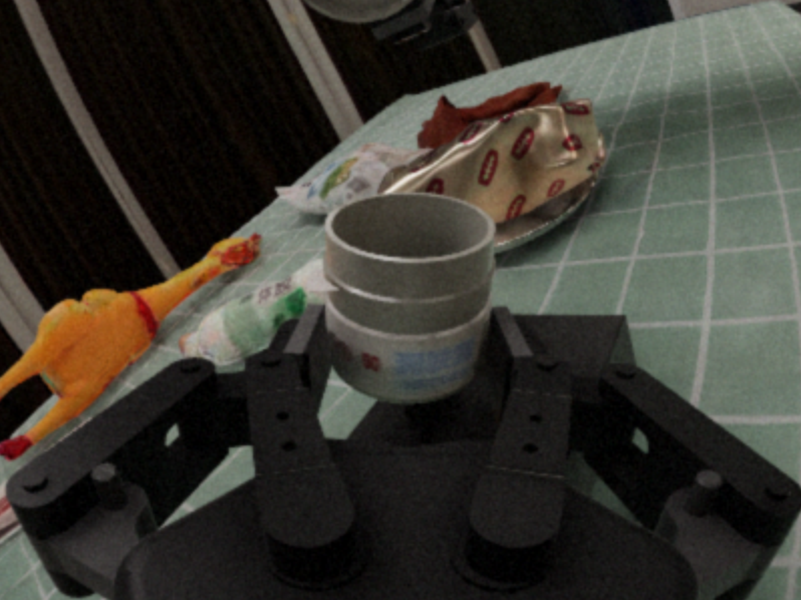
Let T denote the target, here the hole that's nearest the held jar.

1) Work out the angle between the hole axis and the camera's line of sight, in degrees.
48.7°

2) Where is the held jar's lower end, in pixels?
(406, 355)

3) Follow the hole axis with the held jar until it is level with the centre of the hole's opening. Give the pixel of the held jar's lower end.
(433, 401)

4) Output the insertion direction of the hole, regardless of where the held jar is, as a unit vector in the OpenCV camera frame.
[0.42, 0.84, 0.35]

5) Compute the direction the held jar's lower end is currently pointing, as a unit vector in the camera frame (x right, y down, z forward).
[-0.01, 0.91, 0.41]

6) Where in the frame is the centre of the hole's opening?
(475, 389)

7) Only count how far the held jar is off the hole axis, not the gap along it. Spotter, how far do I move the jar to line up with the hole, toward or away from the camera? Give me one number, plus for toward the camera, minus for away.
+5 mm

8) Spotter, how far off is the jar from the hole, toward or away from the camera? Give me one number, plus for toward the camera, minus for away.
-5 mm

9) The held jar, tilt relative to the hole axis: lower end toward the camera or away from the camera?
Away

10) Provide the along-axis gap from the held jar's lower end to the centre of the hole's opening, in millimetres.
22 mm

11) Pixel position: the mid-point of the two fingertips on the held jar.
(407, 339)

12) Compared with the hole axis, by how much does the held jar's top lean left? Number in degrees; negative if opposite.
-24.3

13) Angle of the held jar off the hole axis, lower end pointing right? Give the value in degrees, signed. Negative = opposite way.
-24.3

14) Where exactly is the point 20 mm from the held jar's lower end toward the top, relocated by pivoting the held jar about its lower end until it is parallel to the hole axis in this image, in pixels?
(378, 307)

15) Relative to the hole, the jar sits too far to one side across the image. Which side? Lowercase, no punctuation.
left

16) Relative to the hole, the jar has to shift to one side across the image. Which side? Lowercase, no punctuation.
right
